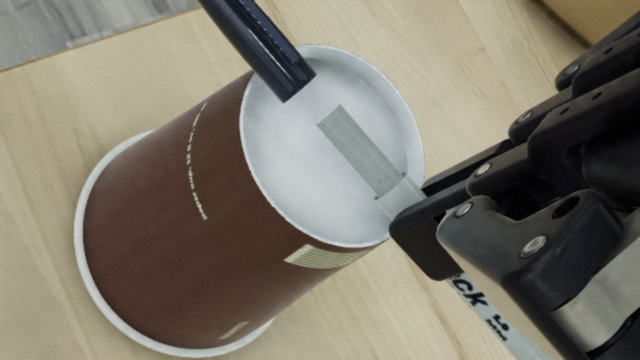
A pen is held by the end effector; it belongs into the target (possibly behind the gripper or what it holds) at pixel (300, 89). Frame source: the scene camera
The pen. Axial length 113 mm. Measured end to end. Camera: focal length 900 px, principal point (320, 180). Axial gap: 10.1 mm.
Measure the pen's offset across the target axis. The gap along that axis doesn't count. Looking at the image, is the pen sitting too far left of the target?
No

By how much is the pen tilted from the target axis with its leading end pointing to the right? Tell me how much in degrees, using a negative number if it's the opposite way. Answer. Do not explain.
0

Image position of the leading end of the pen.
(327, 114)

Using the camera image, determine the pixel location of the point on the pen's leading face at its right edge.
(339, 103)

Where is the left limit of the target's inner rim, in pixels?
(285, 102)

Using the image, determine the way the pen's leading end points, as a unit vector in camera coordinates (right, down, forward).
[-0.66, -0.75, -0.12]

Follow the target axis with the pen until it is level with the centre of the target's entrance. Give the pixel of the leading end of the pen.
(303, 86)

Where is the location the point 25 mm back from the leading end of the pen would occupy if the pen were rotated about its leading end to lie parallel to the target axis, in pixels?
(385, 182)

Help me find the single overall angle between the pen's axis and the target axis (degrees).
0°

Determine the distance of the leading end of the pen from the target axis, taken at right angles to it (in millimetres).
3.2 mm
